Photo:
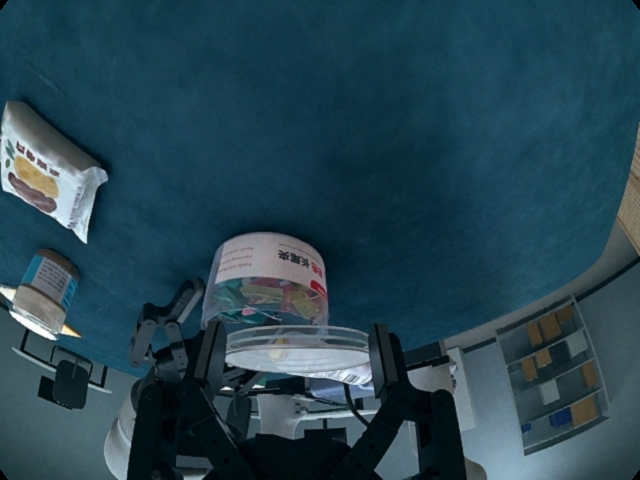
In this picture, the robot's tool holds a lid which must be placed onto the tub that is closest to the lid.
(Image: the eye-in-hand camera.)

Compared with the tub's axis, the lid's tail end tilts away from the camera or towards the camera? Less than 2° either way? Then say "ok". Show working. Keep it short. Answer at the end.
If it were straight, the lid would be seen about 72° from end-on
It's seen about 77° from end-on
Its tail end leans 77 - 72 = 5° away from the camera, so its leading end points towards the camera
Final answer: away

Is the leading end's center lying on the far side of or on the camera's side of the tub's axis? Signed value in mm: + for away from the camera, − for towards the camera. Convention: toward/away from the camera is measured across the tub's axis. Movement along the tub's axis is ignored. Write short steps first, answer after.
Leading end at (298, 346), tub at (264, 333)
Gap along the axis ≈ 15.0 mm
Pushed straight on, it lands at (297, 326)
Its miss has a component of 9.0 px towards the camera
Scale that way ≈ 0.49 px/mm
Offset = 9.0 / 0.49 = 18.4 mm
Final answer: -18.4

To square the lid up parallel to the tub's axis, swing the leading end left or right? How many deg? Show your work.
Leading end at (298, 346)
10 mm back along its center line: (298, 360)
If it were straight, that would be at (298, 360)
The difference has a component of 0.2 px right
At about 1.52 px/mm, that's 0.2 / 1.52 = 0.1 mm
Its tail end leans asin(0.1 / 10) = 1° that way, so its leading end points left
Final answer: 1° right
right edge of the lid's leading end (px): (369, 344)
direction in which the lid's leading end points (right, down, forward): [-0.04, -0.81, 0.58]
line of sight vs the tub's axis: 70°
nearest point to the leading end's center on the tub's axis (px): (263, 352)
